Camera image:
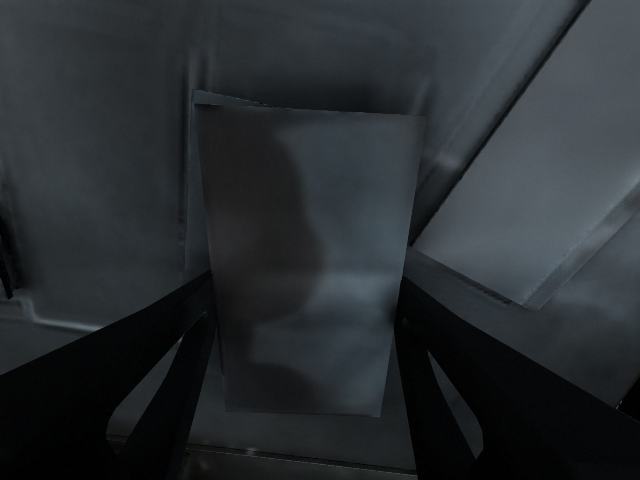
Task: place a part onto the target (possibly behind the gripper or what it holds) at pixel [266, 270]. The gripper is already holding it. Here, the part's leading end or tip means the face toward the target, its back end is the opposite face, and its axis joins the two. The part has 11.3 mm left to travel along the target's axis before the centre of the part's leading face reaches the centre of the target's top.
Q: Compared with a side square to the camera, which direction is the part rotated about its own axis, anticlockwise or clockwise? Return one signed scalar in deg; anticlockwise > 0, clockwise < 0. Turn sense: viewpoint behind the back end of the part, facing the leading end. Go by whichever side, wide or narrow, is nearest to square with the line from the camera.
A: 2

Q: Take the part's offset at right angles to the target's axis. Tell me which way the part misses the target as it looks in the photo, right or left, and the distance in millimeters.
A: Right, 16 millimeters

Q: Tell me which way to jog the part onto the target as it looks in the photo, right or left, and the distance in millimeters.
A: Left, 16 millimeters

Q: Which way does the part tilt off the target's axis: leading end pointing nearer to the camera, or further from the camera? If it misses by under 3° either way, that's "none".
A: none

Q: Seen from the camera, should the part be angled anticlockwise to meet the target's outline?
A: No

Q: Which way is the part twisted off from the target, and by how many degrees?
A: Counterclockwise, 9°

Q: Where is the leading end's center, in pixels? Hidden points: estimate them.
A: (307,289)

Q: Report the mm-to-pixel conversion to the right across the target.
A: 2.7

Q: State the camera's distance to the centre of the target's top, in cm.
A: 12.5 cm

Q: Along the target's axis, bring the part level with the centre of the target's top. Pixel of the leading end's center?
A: (308,272)
